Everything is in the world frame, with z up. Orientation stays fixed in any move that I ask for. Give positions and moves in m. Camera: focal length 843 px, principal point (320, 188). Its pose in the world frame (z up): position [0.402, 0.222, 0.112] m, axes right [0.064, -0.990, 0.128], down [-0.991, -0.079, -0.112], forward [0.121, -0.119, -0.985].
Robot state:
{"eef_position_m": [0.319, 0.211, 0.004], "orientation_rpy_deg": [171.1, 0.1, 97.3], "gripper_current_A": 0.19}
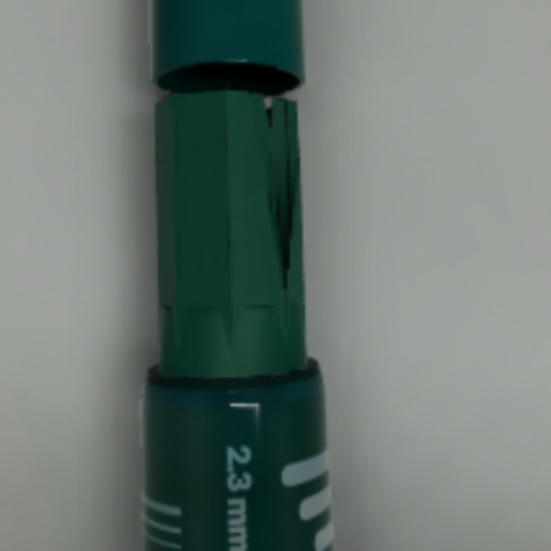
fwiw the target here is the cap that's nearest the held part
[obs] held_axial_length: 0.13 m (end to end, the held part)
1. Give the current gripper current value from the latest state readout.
0.19 A
